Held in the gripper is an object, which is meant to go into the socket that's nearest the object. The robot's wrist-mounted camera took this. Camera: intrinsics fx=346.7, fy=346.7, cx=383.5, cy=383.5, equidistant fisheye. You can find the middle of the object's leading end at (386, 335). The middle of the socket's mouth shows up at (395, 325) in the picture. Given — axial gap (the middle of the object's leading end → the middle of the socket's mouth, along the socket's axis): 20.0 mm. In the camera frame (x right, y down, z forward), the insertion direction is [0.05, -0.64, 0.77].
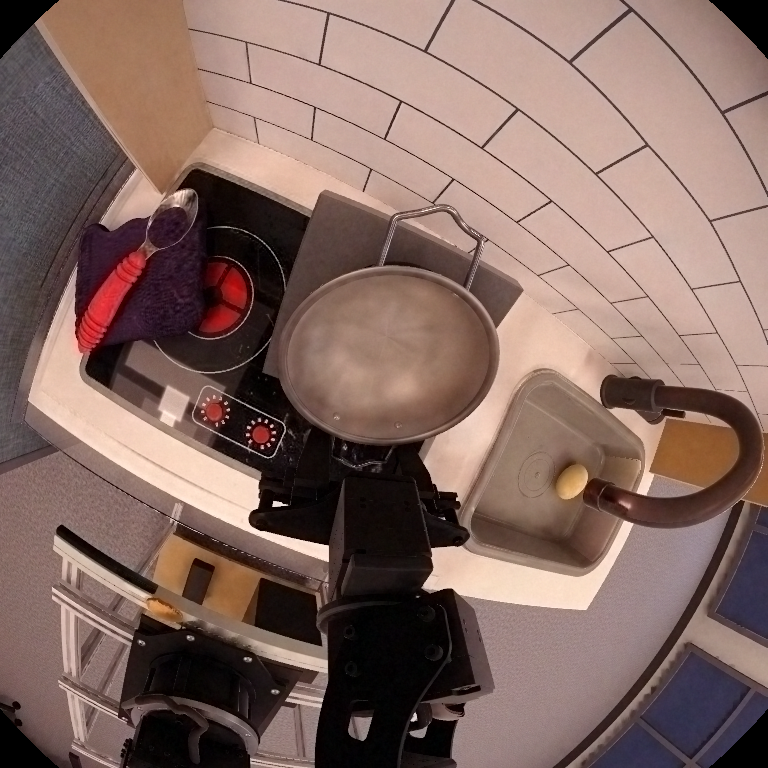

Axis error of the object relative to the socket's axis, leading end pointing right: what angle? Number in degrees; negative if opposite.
-5
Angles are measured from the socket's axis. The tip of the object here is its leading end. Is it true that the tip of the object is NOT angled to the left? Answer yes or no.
no
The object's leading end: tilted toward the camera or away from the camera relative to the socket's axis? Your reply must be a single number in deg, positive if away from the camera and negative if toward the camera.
-1
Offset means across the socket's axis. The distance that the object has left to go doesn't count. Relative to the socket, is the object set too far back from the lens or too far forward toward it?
Too far forward toward the lens, 5.8 mm.
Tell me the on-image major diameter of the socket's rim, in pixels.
136 px
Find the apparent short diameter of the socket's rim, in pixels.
117 px
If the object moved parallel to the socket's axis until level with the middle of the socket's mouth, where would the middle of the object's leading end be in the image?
(387, 316)
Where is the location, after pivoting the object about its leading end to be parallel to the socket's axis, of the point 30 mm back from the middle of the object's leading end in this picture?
(383, 371)
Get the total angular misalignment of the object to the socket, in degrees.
5°
